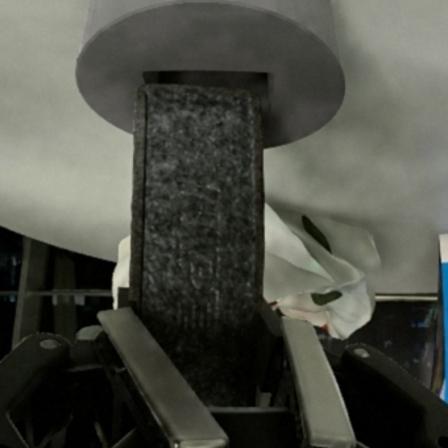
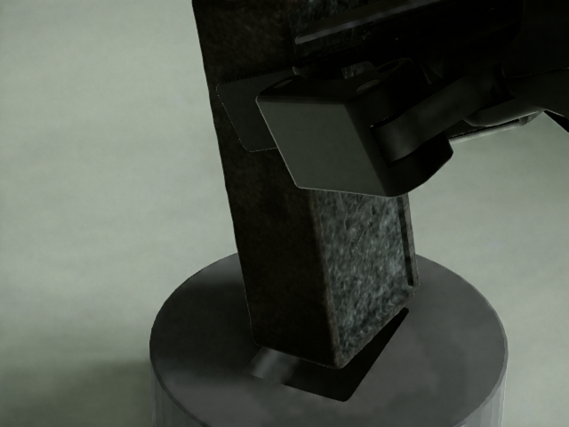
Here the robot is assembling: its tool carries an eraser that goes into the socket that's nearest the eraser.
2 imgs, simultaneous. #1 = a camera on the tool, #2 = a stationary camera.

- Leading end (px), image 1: (194, 100)
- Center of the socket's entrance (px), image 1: (210, 94)
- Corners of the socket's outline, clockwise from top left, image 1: (140, 71), (275, 72), (269, 118), (155, 115)
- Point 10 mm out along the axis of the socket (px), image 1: (209, 114)
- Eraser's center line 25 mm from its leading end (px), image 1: (195, 157)
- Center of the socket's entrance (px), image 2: (328, 340)
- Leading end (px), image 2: (339, 320)
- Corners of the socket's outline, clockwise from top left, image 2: (312, 281), (411, 308), (346, 403), (242, 372)
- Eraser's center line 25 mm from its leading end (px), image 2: (329, 255)
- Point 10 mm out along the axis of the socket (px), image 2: (329, 314)
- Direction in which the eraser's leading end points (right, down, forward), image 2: [0.14, 0.83, 0.54]
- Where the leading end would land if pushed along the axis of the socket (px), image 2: (338, 329)
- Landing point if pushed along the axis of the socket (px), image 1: (195, 93)

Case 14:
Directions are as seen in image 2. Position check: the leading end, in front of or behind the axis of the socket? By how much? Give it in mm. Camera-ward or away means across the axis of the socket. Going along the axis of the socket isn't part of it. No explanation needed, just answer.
Behind, 5.3 mm

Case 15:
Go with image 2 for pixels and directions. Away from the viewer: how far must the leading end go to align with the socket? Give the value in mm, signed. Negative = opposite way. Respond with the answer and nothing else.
-5.3

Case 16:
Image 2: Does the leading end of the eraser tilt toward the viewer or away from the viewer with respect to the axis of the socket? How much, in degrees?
Toward, 1.1 deg

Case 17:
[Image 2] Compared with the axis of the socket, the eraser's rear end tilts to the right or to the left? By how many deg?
Left, 8.4 deg

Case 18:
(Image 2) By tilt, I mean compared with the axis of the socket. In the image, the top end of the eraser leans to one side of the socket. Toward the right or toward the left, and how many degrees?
Toward the left, 8.4°

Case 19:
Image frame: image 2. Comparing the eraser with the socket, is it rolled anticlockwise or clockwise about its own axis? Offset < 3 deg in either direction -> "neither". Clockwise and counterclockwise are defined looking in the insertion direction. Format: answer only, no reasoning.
Clockwise

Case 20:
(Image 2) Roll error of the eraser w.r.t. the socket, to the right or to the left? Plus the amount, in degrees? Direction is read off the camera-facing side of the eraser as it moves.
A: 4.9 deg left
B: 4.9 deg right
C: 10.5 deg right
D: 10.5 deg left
D

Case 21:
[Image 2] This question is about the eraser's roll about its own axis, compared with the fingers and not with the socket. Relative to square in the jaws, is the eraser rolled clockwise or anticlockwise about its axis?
Anticlockwise

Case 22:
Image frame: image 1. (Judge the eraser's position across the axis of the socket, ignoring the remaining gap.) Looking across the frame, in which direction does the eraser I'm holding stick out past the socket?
To the left.
